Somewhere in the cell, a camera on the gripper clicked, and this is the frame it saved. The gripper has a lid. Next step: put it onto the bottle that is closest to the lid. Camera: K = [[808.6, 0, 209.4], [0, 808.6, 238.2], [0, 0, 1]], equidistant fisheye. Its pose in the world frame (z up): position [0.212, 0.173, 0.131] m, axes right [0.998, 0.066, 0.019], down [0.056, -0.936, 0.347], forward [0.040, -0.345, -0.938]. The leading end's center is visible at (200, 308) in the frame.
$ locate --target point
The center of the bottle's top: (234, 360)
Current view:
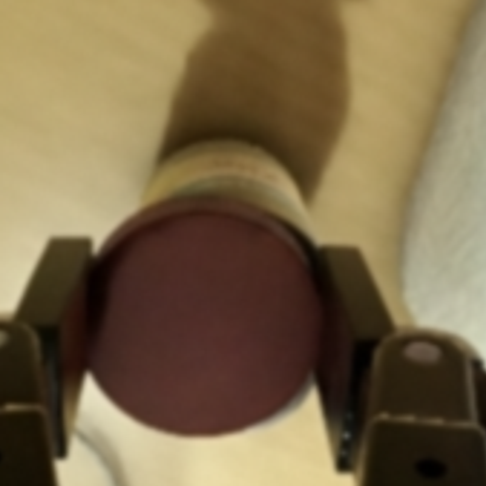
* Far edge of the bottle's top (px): (238, 435)
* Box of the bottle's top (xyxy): [145, 277, 322, 434]
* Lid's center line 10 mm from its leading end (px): (200, 331)
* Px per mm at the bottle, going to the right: 5.2
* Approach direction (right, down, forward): [-0.02, -0.35, 0.94]
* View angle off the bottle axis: 29.1 degrees
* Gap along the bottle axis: 10 mm

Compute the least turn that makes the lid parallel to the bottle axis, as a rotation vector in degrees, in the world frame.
[3, 0, 0]

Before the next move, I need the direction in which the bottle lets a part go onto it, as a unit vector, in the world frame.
[0.00, 0.00, -1.00]

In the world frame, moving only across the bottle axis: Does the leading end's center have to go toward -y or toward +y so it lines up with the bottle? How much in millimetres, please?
-y, 15 mm

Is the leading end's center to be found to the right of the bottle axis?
No

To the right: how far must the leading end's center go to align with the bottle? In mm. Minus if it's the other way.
+6

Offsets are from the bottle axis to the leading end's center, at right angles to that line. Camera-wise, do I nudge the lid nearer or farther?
farther

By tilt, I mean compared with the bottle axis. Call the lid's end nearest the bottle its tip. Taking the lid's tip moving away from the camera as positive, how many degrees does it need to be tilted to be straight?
-2.8°

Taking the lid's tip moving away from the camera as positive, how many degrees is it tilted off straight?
2.8°
